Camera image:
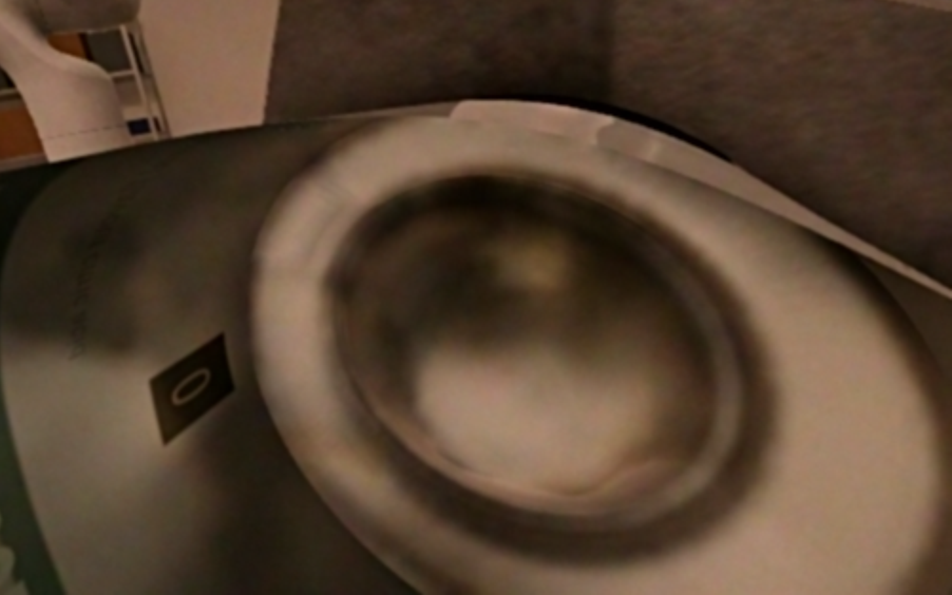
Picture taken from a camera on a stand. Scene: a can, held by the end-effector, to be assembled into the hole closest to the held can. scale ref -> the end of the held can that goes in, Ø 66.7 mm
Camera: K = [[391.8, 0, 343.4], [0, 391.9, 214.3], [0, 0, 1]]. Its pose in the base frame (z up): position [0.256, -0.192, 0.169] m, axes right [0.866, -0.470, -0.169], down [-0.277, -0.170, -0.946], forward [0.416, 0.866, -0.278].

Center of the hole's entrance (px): (500, 324)
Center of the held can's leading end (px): (485, 357)
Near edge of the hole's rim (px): (583, 98)
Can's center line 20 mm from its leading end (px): (434, 471)
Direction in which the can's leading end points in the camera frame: [0.53, -0.24, 0.81]
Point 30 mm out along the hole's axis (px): (436, 502)
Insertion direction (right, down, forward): [0.51, -0.32, 0.79]
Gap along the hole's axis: 9.0 mm
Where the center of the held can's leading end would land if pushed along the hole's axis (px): (499, 321)
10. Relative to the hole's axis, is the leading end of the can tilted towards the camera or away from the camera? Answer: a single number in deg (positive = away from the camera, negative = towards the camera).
5
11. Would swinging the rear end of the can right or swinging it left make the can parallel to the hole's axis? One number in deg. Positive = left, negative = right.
-2
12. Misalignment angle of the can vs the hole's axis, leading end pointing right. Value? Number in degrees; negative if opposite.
2
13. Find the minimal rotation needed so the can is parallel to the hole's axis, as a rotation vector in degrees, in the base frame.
[3, -4, 0]
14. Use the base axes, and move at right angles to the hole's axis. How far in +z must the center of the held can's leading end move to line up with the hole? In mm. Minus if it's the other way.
-0.6
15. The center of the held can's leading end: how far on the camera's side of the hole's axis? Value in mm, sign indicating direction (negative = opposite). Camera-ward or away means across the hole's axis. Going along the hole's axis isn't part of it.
0.5
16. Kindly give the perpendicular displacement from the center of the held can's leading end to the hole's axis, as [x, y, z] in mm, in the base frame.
[0.1, -0.1, -0.6]
